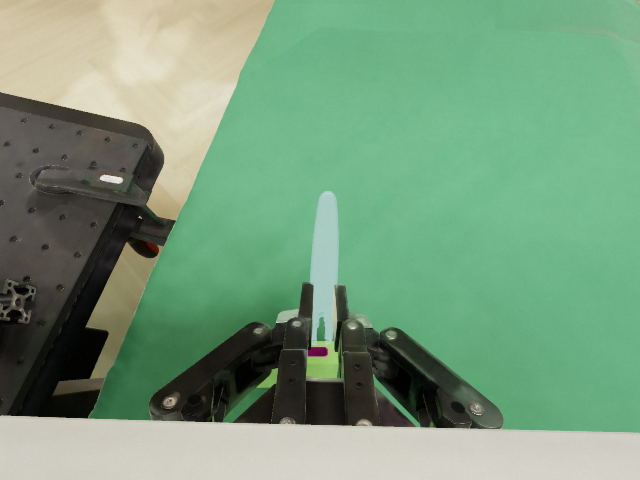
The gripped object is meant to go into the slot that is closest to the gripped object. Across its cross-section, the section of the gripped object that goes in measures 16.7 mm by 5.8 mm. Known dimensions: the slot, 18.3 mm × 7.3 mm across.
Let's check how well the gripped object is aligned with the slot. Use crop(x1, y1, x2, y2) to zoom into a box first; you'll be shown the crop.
crop(260, 270, 380, 390)
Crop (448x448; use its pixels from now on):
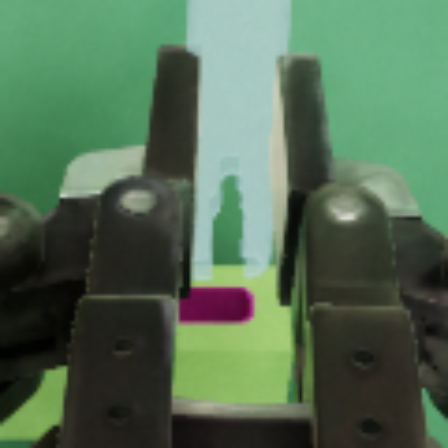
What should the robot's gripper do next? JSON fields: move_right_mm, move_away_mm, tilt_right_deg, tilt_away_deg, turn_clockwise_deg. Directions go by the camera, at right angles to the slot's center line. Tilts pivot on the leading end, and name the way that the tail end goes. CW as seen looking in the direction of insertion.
{"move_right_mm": -4.0, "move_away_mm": -1.7, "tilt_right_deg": 0, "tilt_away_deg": -9, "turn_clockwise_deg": 5}
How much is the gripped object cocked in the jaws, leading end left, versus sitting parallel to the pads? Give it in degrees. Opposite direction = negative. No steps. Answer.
0
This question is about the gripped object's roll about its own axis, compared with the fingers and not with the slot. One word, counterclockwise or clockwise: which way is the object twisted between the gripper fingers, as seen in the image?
counterclockwise
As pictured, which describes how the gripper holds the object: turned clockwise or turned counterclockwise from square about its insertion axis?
It's held turned counterclockwise from square.
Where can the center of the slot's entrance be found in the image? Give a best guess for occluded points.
[203, 305]
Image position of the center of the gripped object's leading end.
[226, 266]
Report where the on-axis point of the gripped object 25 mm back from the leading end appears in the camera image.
[231, 169]
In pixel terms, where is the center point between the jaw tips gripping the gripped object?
[236, 96]
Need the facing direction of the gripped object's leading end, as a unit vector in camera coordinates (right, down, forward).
[-0.03, 0.85, 0.52]
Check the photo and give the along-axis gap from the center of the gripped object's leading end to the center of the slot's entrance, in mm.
11.1
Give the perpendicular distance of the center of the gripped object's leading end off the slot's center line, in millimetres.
4.3
